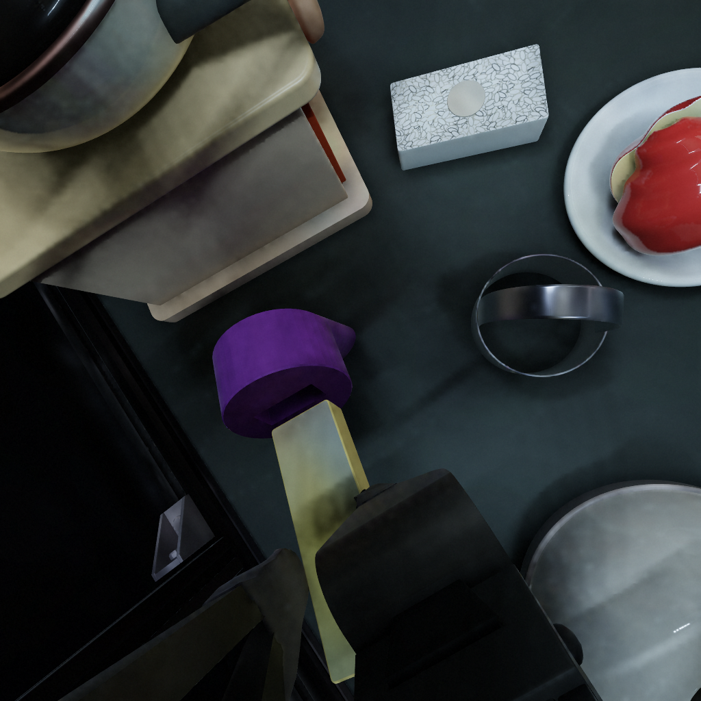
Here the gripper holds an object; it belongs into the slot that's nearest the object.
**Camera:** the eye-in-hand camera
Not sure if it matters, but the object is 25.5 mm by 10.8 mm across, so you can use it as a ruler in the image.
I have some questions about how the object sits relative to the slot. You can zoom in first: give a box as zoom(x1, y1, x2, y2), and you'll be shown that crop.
zoom(160, 300, 430, 570)
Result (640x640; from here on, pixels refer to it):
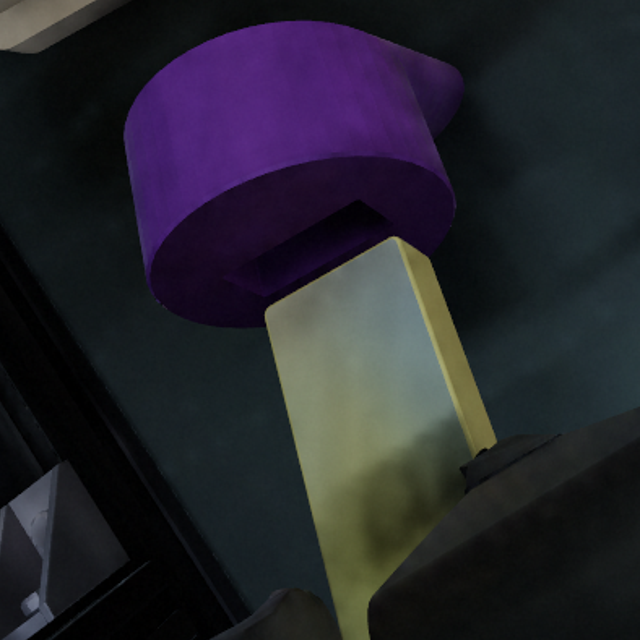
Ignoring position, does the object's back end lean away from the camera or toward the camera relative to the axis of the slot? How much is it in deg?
0 degrees
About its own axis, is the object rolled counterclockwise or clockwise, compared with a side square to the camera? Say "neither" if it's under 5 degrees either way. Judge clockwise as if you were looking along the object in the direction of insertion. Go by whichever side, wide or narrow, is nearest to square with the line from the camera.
counterclockwise
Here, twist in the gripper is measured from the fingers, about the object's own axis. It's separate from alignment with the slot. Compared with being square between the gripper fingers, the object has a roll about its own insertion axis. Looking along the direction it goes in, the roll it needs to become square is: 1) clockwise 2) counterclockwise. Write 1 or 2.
1
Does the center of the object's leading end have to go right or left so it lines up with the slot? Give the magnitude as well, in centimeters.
left, 0.43 cm
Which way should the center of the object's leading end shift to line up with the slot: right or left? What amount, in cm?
left, 0.43 cm
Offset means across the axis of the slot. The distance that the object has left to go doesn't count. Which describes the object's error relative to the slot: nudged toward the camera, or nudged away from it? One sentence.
It's nudged toward the camera.
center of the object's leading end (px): [345, 280]
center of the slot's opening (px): [309, 250]
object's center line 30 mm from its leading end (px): [401, 462]
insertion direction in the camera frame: [-0.32, -0.76, 0.56]
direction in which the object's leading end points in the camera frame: [-0.33, -0.76, 0.56]
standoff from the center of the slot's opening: 0.91 cm
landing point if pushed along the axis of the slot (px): [331, 232]
